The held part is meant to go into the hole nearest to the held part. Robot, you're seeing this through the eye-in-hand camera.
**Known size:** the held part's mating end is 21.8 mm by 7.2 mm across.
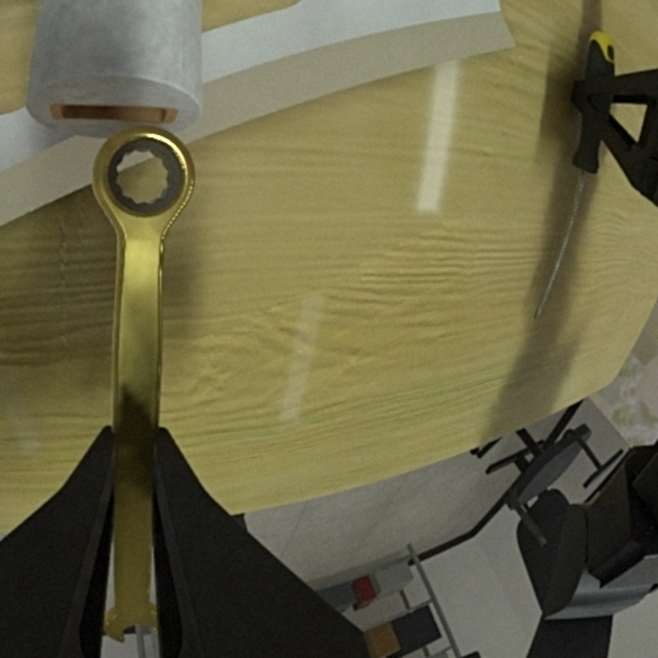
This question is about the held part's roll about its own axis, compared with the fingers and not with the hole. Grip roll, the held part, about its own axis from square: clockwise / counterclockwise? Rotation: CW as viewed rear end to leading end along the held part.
clockwise
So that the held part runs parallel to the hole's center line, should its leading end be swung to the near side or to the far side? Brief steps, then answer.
If it were straight, the held part would be seen about 70° from end-on
It's seen about 79° from end-on
Its rear end leans 79 - 70 = 9° to the far side, so its leading end points to the near side
Answer: far side
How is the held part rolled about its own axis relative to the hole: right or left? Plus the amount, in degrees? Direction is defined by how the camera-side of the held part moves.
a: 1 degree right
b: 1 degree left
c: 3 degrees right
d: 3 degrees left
c
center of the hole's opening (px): (113,113)
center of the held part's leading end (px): (145,126)
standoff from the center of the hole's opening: 3.0 mm
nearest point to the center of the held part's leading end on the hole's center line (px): (112,125)
